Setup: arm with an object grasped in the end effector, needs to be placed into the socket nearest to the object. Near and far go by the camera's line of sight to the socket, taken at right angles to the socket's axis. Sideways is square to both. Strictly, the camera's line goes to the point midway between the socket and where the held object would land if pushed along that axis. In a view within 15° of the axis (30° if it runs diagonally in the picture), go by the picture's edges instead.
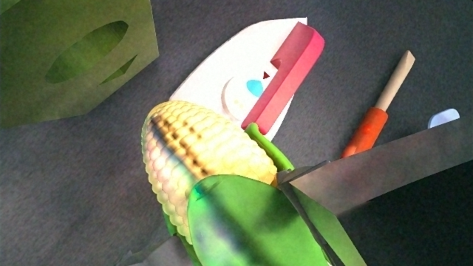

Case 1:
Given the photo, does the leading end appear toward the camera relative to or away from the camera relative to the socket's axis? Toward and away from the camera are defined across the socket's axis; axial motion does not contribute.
Toward

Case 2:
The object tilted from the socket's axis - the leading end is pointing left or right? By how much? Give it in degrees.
Right, 3°

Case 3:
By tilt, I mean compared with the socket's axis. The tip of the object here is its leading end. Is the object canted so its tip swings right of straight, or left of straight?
Right

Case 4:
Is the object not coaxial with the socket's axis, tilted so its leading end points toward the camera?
No

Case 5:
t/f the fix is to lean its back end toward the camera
false

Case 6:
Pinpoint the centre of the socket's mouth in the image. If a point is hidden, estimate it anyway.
(89, 53)

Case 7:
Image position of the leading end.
(155, 107)

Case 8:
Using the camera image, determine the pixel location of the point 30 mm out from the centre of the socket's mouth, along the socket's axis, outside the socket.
(156, 125)

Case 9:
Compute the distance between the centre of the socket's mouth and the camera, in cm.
9.9 cm

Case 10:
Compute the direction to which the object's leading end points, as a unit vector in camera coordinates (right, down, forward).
[-0.62, -0.78, -0.07]

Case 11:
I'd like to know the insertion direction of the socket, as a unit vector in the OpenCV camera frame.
[-0.62, -0.74, -0.25]

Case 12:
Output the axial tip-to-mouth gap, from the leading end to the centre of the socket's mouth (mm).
25 mm

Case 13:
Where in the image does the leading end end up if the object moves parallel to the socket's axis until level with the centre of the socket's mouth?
(98, 44)
